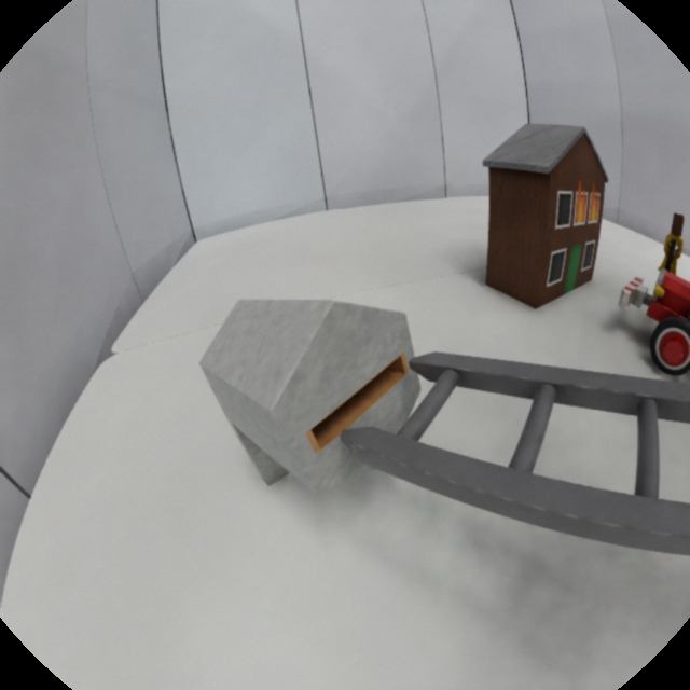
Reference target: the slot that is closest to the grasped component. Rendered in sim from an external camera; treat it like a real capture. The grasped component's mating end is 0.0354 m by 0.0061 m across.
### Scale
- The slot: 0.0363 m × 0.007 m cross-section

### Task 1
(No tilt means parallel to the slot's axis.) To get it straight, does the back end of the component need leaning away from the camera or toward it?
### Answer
Toward the camera
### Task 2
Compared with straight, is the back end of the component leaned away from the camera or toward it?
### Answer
Away from the camera
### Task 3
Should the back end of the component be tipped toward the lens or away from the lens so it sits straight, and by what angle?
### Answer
Toward the lens, 2°
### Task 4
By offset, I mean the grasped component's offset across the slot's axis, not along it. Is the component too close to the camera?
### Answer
Yes.
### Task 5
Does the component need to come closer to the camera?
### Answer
No.
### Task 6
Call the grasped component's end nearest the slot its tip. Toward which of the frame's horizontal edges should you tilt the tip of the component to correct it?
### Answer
Toward the top edge
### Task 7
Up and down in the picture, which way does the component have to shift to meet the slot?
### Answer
Down
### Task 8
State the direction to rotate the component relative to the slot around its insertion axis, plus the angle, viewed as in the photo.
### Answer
clockwise, 2°
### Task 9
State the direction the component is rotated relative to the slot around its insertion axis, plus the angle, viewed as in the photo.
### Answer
counterclockwise, 2°
